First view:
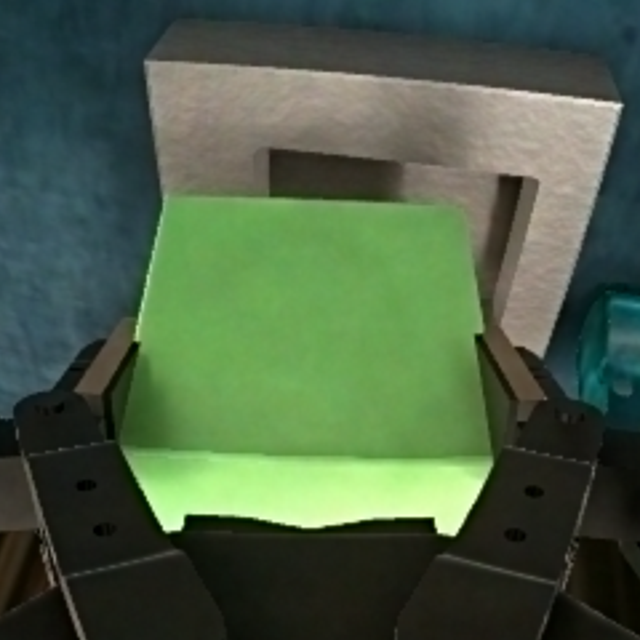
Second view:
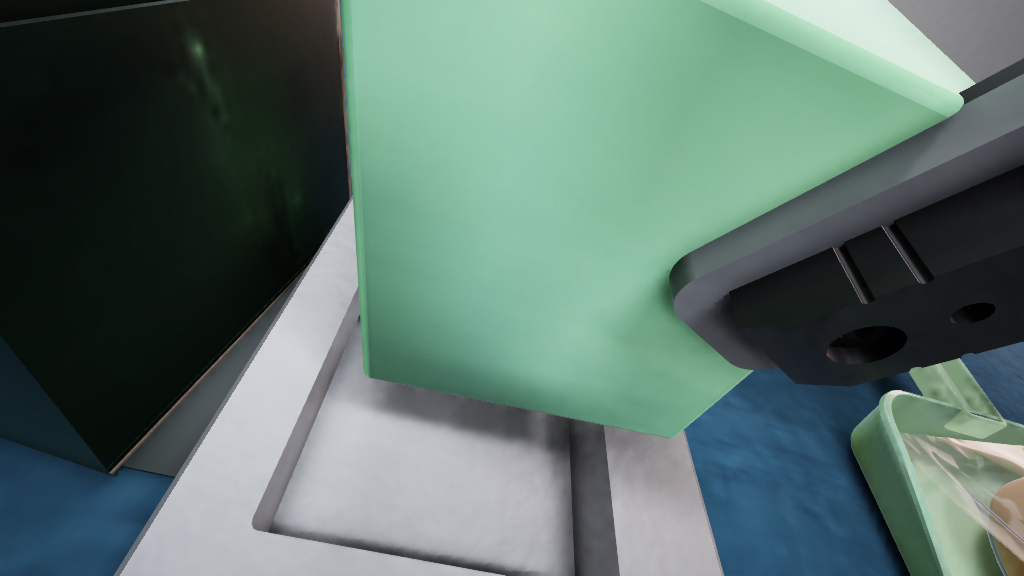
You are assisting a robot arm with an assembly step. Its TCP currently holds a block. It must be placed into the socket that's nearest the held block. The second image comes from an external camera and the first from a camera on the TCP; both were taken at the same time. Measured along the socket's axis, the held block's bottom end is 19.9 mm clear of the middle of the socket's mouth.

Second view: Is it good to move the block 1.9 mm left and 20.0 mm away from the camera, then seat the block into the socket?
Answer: No. That move goes the wrong way. Swing the block's rear end 4° right and 7° away from the camera, pivoting on its leading end. Shift the block 1.9 mm left and 20.0 mm toward the camera. Then guide it straight in.
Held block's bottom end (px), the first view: (311, 280)
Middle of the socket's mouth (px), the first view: (386, 256)
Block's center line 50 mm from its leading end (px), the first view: (299, 452)
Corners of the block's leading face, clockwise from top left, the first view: (162, 189), (464, 202), (430, 350), (191, 338)
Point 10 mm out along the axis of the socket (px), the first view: (383, 280)
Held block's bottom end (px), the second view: (531, 278)
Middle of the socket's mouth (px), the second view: (472, 382)
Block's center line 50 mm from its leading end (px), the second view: (610, 67)
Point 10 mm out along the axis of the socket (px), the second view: (485, 356)
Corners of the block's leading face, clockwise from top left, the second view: (436, 169), (635, 217), (674, 441), (356, 381)
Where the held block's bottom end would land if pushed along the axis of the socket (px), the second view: (505, 331)
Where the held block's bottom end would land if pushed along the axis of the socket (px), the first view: (321, 231)
